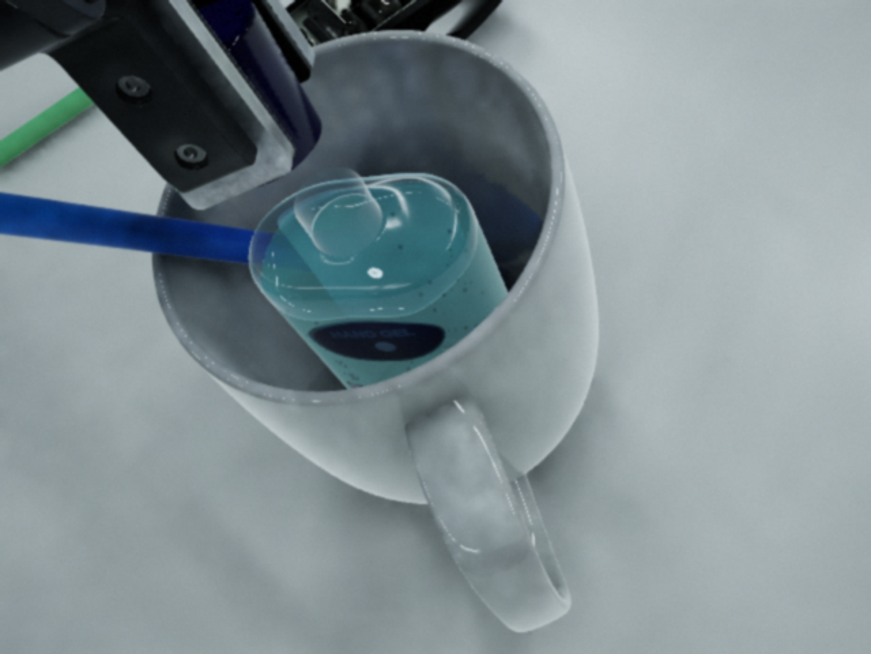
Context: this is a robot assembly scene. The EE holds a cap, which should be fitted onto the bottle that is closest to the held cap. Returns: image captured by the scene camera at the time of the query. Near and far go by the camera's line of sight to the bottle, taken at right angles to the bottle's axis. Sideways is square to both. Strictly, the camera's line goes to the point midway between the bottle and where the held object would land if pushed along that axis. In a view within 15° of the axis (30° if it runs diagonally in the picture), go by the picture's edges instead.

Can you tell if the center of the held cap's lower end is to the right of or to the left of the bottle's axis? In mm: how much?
4 mm left
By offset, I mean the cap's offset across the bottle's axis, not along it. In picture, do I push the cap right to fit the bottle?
Yes
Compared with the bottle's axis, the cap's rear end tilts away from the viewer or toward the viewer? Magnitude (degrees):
15 degrees away
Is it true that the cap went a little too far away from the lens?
Yes
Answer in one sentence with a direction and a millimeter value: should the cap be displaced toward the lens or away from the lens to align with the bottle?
It should be displaced 8 mm toward the lens.
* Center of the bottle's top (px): (346, 226)
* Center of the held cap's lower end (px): (270, 148)
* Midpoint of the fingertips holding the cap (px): (254, 130)
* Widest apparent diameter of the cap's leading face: 118 px
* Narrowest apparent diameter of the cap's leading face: 60 px
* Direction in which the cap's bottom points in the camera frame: [0.38, 0.62, 0.68]
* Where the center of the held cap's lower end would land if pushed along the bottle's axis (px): (314, 213)
